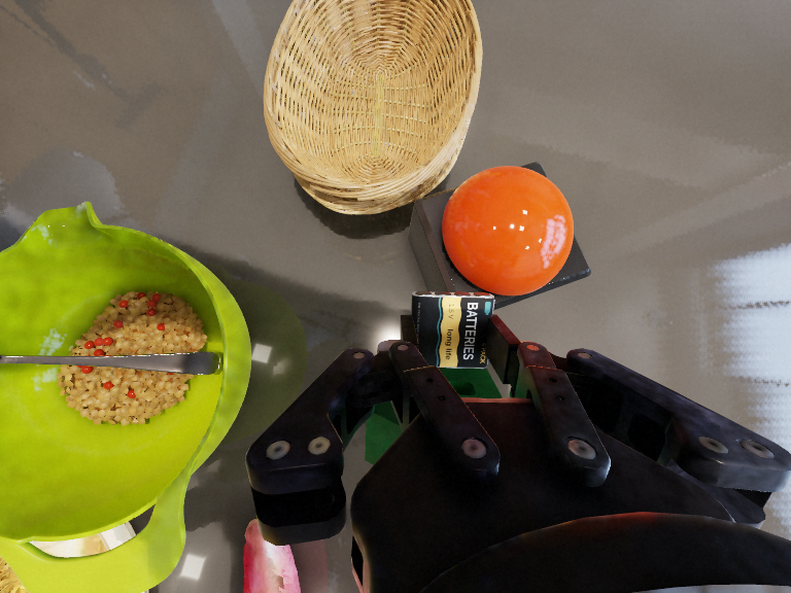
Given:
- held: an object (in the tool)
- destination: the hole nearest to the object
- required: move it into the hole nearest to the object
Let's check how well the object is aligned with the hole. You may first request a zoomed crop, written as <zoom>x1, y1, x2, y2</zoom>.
<zoom>360, 250, 520, 410</zoom>
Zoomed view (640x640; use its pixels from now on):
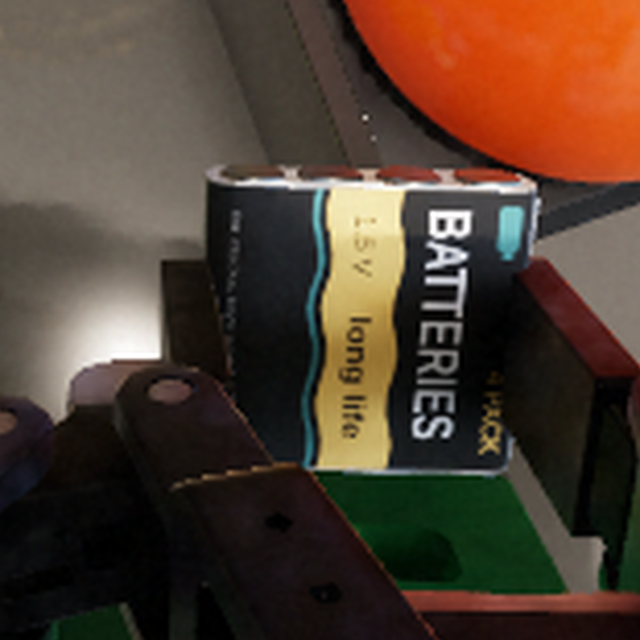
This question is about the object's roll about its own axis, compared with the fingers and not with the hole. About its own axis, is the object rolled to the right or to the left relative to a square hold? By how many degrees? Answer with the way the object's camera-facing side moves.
0 deg
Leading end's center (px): x=349, y=459
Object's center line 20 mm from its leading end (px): x=358, y=330
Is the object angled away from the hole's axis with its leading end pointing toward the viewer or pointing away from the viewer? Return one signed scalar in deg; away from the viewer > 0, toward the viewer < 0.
-5
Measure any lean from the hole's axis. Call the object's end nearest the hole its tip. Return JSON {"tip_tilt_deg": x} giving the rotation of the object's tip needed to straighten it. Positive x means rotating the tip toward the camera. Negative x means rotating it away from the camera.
{"tip_tilt_deg": -5}
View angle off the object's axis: 64 deg
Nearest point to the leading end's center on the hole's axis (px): x=310, y=464
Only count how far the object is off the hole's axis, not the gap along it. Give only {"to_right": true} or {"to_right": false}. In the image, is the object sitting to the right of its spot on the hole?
{"to_right": true}
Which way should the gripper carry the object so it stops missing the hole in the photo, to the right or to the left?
It should carry it to the left.
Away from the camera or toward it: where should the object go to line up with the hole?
Toward it
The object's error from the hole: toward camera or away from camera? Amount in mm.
Away from camera, 3.4 mm.
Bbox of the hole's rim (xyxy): [141, 510, 468, 584]
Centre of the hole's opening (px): x=299, y=546
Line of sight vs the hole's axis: 55 deg
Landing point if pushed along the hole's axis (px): x=338, y=539
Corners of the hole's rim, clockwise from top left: x=141, y=510, x=445, y=528, x=468, y=584, x=141, y=566
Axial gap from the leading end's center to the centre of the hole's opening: 14.0 mm
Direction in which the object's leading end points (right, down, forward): [-0.02, 0.97, 0.23]
